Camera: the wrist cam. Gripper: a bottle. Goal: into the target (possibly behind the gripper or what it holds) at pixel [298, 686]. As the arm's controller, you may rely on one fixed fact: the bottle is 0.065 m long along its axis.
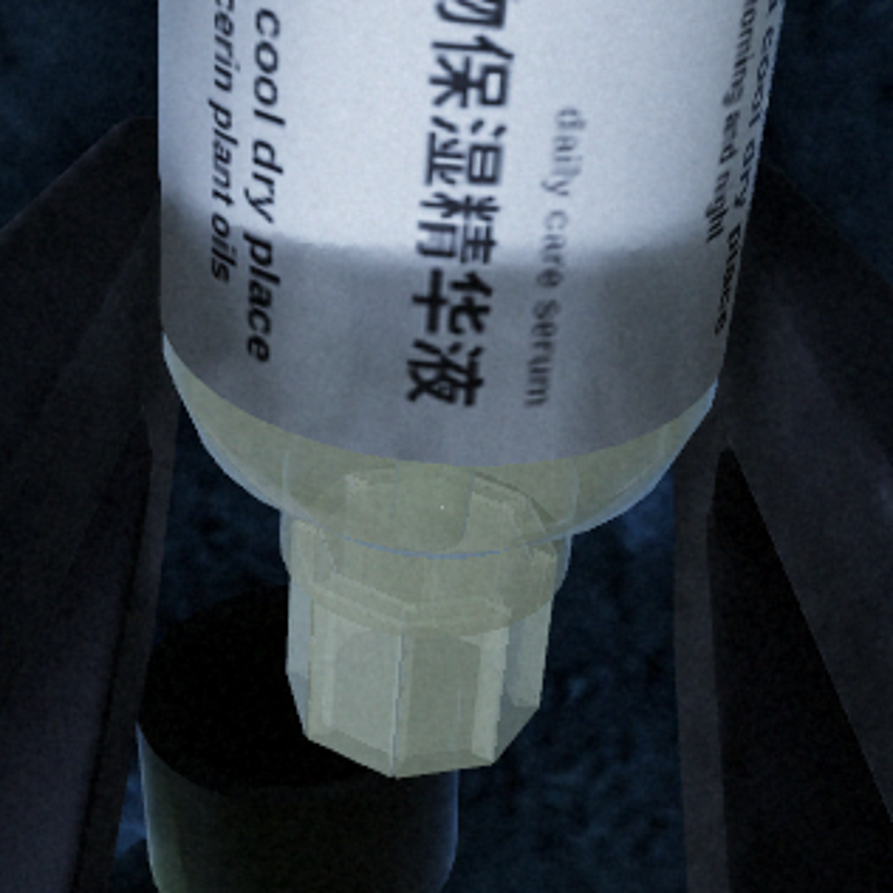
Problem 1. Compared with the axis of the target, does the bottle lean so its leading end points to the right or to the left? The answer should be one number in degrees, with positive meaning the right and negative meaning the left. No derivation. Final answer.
-4
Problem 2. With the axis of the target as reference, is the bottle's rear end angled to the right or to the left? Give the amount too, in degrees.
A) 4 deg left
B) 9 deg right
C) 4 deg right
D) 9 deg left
C
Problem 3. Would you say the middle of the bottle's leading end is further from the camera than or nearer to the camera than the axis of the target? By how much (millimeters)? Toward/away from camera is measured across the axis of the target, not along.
Nearer, 2 mm
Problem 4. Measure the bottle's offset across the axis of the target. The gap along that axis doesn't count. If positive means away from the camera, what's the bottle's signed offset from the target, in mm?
-2 mm
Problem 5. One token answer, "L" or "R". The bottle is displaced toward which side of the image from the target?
R
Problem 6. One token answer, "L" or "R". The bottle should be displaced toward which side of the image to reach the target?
L
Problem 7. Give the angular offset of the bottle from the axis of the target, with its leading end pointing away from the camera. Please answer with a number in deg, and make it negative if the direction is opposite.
0
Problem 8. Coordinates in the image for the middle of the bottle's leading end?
(412, 688)
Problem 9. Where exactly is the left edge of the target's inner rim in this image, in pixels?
(158, 691)
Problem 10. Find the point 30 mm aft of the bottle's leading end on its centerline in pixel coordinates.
(452, 199)
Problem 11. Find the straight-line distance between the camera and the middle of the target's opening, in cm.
10.8 cm
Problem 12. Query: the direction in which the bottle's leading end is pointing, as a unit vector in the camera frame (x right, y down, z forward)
[-0.07, 0.87, 0.48]
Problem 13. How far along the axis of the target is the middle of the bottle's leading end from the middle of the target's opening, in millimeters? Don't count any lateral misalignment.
1 mm
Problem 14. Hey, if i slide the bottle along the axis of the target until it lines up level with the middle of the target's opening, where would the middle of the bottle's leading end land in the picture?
(412, 709)
